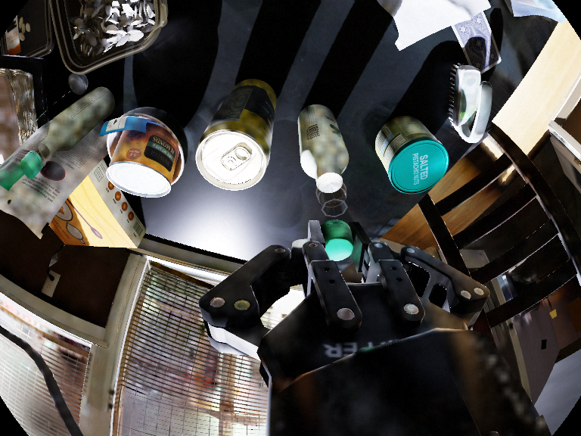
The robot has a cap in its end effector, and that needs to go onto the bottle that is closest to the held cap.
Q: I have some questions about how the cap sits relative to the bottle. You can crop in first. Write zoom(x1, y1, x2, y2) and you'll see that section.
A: zoom(270, 190, 370, 290)
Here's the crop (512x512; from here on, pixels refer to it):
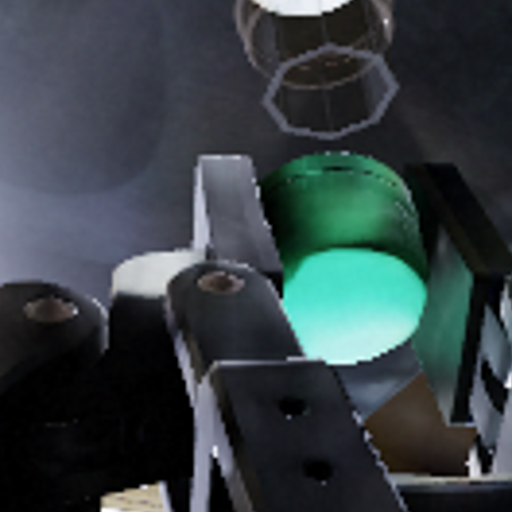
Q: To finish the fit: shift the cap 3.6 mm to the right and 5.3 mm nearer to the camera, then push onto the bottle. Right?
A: No. Tilt the cap's back end 8.2° further from the camera, pivoting on its leading end. Then make that move, and slide it straight on.
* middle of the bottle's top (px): (329, 93)
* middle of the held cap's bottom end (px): (325, 218)
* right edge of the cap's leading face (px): (411, 202)
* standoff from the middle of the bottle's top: 19.0 mm
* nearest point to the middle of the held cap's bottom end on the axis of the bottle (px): (346, 191)
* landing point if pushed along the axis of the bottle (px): (310, 121)
